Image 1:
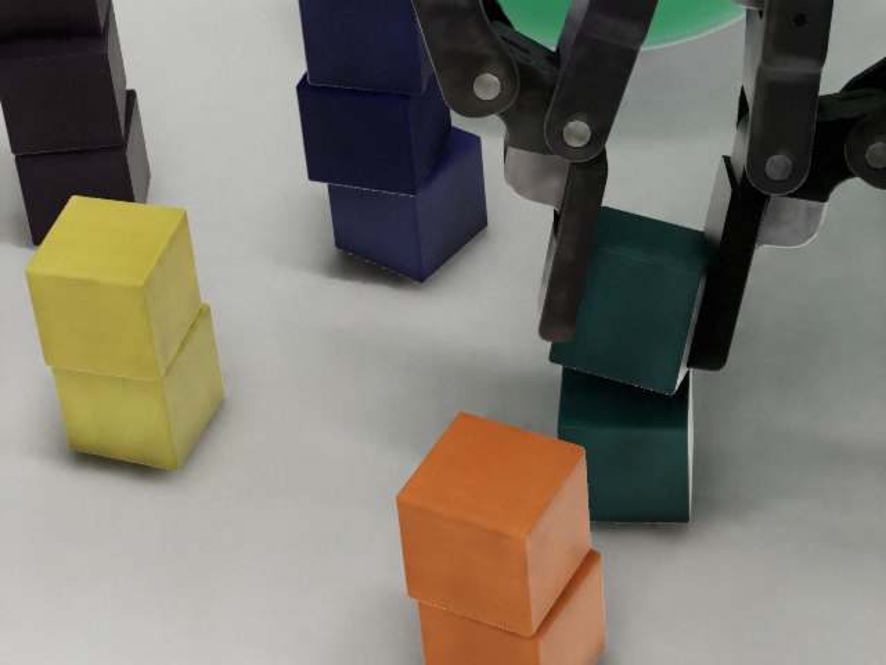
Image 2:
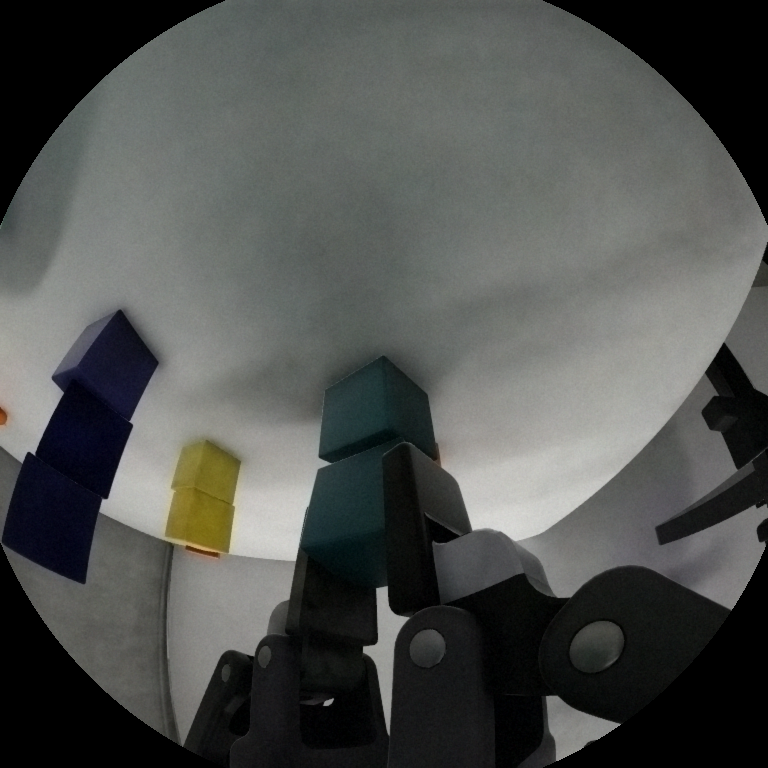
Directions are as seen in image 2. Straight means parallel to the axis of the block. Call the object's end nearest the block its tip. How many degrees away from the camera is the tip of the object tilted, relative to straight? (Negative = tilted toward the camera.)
23.0°
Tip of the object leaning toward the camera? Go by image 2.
No
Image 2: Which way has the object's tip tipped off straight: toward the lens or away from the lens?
Away from the lens, by 23.0°.
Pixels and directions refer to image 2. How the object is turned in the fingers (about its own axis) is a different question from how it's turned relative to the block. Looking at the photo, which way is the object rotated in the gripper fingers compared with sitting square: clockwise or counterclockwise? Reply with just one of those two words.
clockwise
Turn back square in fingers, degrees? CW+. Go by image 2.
-14.9°
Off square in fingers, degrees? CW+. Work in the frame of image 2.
+14.9°
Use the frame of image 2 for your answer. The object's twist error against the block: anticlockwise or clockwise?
The twist error is clockwise.
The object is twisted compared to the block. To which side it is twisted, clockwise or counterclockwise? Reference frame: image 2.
Clockwise
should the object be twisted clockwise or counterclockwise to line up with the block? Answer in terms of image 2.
counterclockwise
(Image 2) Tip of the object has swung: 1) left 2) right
2
